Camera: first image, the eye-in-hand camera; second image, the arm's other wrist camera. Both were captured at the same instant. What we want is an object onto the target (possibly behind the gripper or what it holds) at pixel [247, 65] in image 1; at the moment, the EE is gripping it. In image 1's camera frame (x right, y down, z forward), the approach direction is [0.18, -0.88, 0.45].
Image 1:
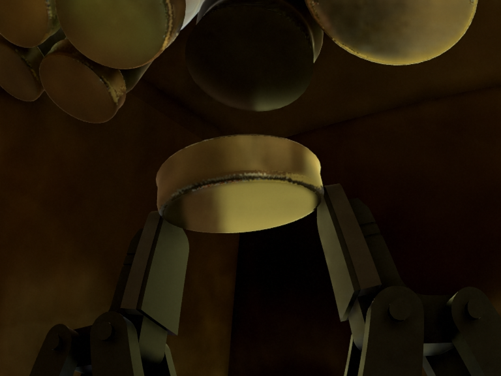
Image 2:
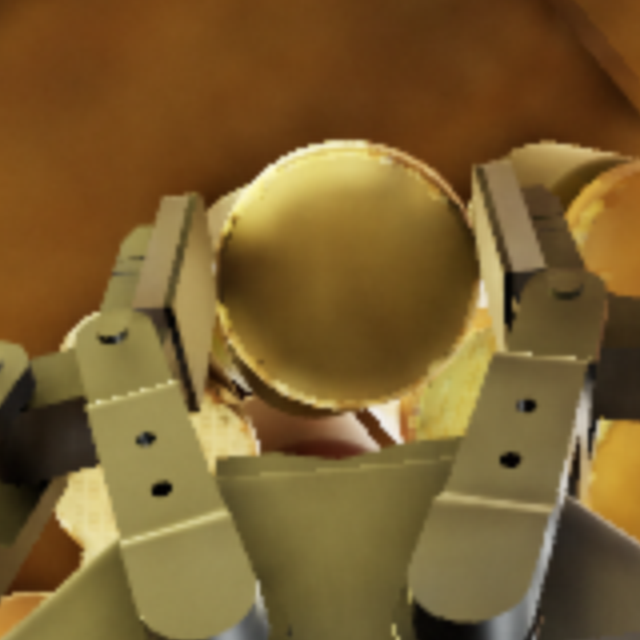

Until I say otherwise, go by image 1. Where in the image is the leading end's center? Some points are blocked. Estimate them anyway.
[239, 181]
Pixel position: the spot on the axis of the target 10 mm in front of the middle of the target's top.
[240, 84]
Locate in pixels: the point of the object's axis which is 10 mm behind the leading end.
[241, 212]
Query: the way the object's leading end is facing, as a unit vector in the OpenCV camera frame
[-0.10, -0.91, 0.40]
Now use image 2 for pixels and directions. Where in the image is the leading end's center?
[348, 273]
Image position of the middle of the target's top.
[324, 330]
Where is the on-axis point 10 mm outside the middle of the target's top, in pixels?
[334, 341]
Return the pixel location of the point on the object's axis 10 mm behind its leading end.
[346, 281]
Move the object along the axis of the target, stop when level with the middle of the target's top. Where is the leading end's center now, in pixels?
[312, 243]
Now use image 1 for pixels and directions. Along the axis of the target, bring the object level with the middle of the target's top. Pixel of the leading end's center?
[256, 109]
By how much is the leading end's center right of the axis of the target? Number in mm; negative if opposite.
7.3
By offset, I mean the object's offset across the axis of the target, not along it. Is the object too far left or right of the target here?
right
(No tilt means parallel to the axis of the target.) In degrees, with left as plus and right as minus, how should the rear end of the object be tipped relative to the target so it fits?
+16°
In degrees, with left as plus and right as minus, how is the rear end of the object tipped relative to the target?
-16°
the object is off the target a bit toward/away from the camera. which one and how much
away, 19.1 mm
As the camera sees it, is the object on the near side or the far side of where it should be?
the far side
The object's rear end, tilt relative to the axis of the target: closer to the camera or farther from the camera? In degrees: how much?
0 degrees
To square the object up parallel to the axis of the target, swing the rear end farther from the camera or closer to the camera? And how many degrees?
0 degrees
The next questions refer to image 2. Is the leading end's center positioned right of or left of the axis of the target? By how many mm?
2.6 mm left
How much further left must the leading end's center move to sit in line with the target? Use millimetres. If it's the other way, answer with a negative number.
-2.6
